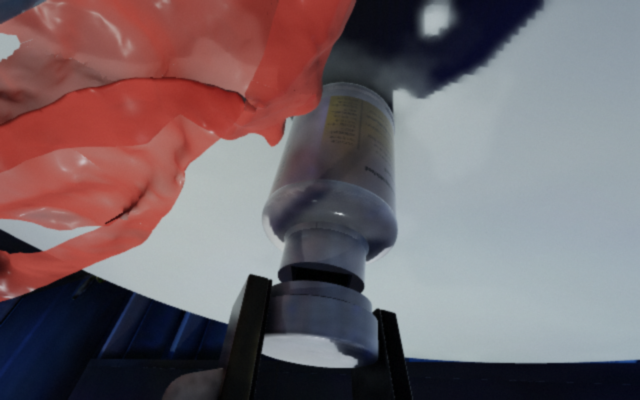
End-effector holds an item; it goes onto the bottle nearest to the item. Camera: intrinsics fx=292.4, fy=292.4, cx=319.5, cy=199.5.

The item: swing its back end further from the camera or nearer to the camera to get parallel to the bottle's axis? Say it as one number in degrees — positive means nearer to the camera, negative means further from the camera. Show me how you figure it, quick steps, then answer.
If it were straight, the item would be seen about 71° from end-on
It's seen about 70° from end-on
Its back end leans 71 - 70 = 1° nearer to the camera, so its leading end points further from the camera
So: -1
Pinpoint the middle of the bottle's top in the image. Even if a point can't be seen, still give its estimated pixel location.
(320, 282)
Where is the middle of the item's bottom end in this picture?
(318, 303)
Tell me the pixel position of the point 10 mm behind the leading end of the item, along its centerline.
(314, 334)
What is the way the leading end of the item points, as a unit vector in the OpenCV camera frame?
[0.11, -0.77, 0.63]
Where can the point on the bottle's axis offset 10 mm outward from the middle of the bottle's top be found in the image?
(316, 310)
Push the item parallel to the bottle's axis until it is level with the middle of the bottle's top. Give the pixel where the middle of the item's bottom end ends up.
(321, 279)
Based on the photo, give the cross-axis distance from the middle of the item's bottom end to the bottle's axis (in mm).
2.6
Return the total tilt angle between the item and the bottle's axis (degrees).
2
